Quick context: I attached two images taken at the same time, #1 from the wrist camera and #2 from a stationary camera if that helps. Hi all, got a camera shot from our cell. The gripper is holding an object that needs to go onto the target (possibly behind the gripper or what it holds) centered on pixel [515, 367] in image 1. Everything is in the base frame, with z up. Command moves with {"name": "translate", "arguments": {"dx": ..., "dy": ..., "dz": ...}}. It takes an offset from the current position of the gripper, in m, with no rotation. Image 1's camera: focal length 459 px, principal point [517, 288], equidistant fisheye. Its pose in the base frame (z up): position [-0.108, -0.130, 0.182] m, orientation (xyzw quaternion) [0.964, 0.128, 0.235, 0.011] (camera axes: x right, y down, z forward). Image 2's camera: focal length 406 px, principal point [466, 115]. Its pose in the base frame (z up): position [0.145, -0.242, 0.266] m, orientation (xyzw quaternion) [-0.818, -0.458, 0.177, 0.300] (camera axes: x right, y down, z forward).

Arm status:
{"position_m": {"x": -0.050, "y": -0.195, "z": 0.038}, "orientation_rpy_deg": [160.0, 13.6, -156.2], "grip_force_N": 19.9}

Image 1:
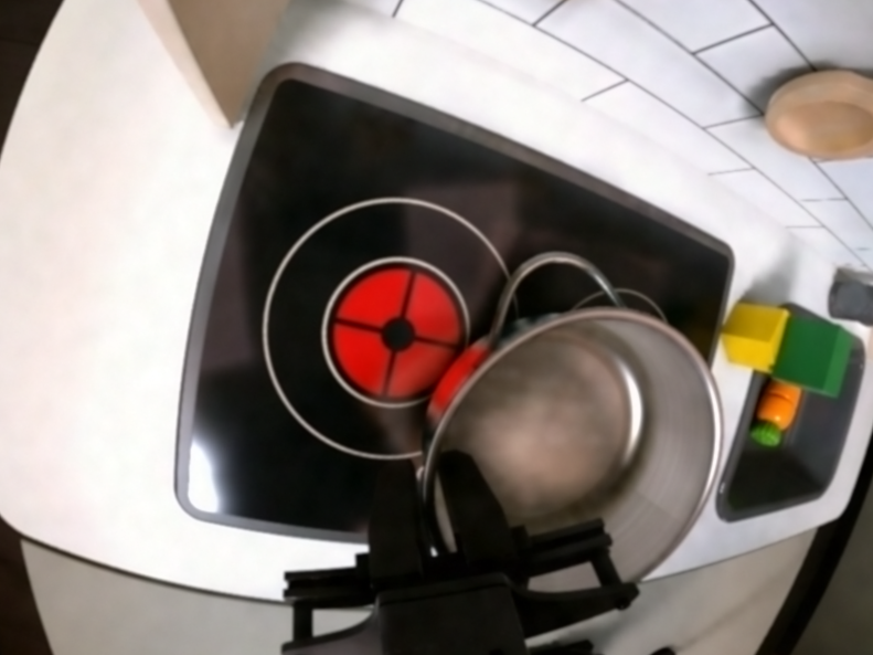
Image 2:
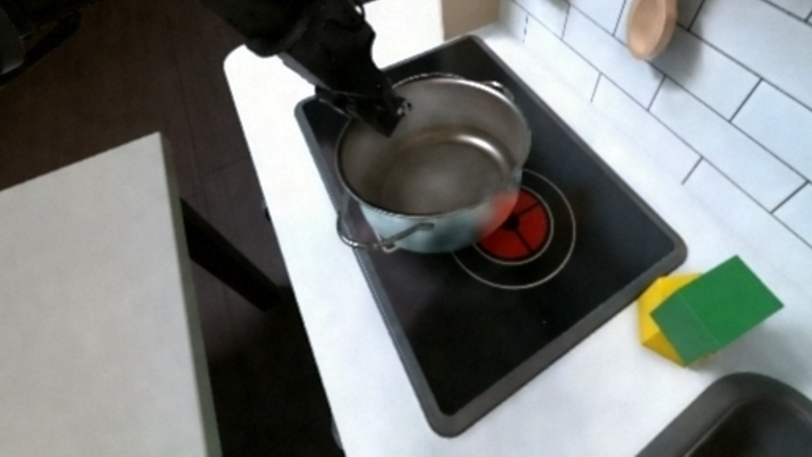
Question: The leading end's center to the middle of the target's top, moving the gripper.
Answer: {"name": "translate", "arguments": {"dx": -0.015, "dy": 0.026, "dz": -0.011}}
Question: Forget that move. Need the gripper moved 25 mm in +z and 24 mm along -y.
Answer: {"name": "translate", "arguments": {"dx": 0.000, "dy": -0.024, "dz": 0.025}}
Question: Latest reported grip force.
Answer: 19.9 N
